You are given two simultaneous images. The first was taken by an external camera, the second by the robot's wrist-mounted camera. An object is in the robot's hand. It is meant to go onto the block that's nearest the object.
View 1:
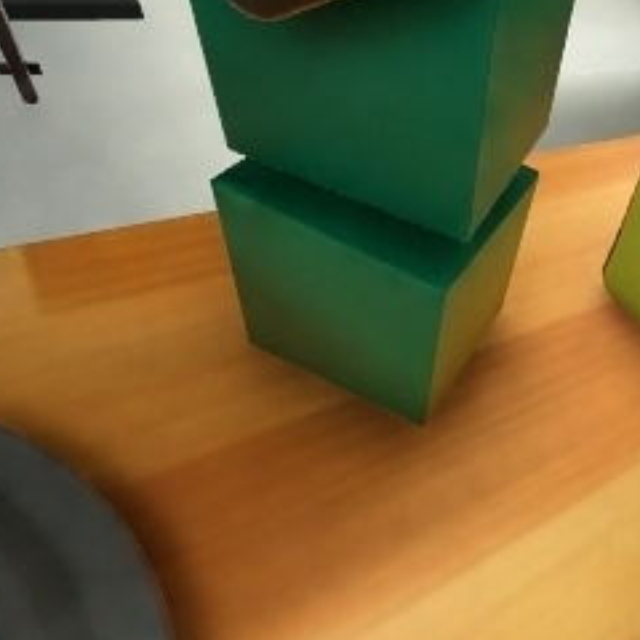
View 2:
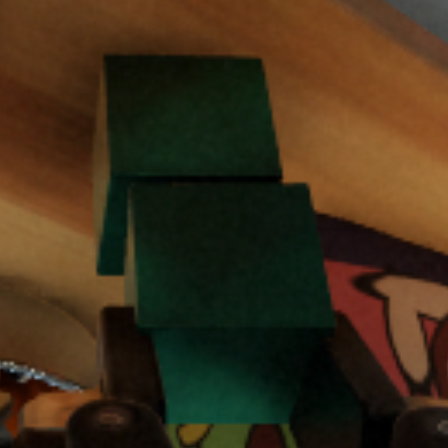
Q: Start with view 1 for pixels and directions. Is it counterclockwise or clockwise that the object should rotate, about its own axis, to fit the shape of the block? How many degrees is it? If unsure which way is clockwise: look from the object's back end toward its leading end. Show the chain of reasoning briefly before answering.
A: Across its leading end, its midline runs from x=302, y=96 to x=512, y=179
Matched to the block, that would run from x=306, y=94 to x=510, y=182
So it's rolled about 3° counterclockwise
=> 3° clockwise

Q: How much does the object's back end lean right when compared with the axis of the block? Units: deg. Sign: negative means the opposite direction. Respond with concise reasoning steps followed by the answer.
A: Leading end at x=407, y=137
10 mm back along its center line: x=408, y=57
If it were straight, that would be at x=412, y=59
The difference has a component of 4.1 px left
At about 9.24 px/mm, that's 4.1 / 9.24 = 0.4 mm
Its back end leans asin(0.4 / 10) = 2° that way, so its leading end points right
=> -2

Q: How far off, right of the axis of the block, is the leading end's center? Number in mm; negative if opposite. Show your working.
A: Leading end at x=407, y=137, block at x=395, y=174
Gap along the axis ≈ 2.7 mm
Pushed straight on, it lands at x=405, y=156
Its miss has a component of 9.4 px right
Scale that way ≈ 8.15 px/mm
Offset = 9.4 / 8.15 = 1.2 mm
=> 1.2

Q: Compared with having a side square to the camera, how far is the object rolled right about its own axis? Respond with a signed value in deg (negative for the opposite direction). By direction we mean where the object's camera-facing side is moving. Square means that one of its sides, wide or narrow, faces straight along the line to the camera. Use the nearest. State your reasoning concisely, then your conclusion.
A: Across its leading end, its midline runs from x=302, y=96 to x=512, y=179
Square to the camera, that would run from x=283, y=122 to x=518, y=151
So it's rolled about 26° left
=> -26

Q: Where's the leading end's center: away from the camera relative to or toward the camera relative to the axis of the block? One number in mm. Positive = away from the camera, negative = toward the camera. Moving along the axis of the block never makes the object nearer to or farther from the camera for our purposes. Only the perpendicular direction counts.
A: 4.2

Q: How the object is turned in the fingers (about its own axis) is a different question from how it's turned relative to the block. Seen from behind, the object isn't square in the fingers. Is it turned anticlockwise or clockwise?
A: anticlockwise

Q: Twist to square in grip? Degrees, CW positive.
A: +2°
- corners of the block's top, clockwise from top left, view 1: x=205, y=178, x=357, y=82, x=542, y=170, x=445, y=293
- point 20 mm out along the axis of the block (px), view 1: x=404, y=3
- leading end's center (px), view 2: x=210, y=239
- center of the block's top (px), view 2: x=184, y=229
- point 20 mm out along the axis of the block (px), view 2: x=194, y=324
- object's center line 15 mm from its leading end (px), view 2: x=218, y=307
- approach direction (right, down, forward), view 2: [0.00, -0.83, 0.56]
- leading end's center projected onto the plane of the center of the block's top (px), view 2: x=208, y=227
